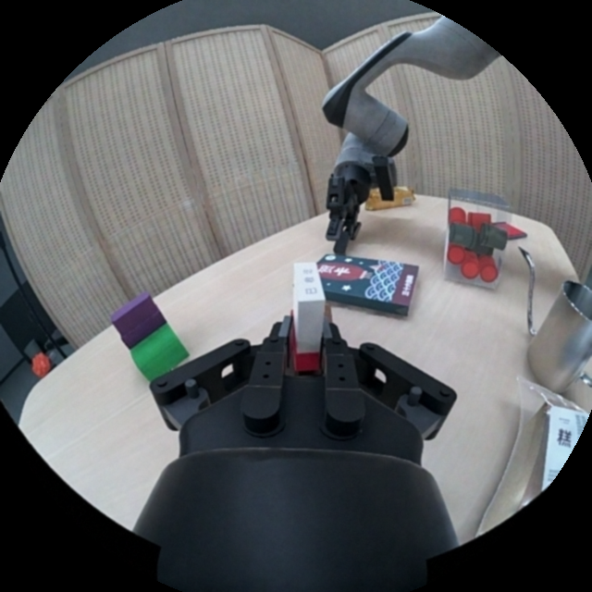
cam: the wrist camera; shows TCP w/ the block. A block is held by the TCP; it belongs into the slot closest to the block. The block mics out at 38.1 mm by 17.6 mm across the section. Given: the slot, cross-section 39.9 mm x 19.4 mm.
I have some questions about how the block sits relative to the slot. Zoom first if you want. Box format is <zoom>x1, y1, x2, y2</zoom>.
<zoom>220, 240, 370, 390</zoom>
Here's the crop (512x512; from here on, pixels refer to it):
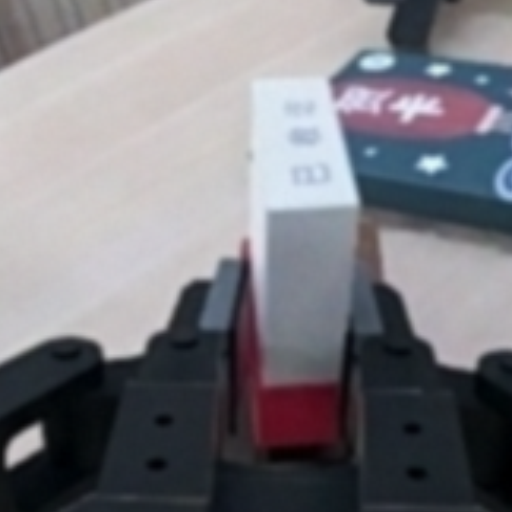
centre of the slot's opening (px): x=300, y=390
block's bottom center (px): x=290, y=369
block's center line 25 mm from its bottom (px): x=293, y=298
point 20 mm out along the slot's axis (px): x=284, y=329
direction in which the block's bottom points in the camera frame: [0.01, 0.74, 0.67]
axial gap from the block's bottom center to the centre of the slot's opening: 7 mm
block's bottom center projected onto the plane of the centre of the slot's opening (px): x=295, y=389
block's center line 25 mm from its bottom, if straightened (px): x=268, y=287
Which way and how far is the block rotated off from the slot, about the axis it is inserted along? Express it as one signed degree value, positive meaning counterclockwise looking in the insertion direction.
+6°
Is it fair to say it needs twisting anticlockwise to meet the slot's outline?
No
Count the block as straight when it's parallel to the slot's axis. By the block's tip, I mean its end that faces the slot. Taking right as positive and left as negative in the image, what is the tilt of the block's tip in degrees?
-10°
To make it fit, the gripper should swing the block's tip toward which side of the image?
Right
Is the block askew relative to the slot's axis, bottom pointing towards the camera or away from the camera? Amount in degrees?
10° away
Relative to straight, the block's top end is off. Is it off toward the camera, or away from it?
toward
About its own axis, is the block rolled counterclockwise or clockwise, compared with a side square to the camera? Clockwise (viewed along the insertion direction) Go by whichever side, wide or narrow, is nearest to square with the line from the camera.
counterclockwise
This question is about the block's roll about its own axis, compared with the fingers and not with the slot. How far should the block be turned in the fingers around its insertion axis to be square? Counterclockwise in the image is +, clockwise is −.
-7°
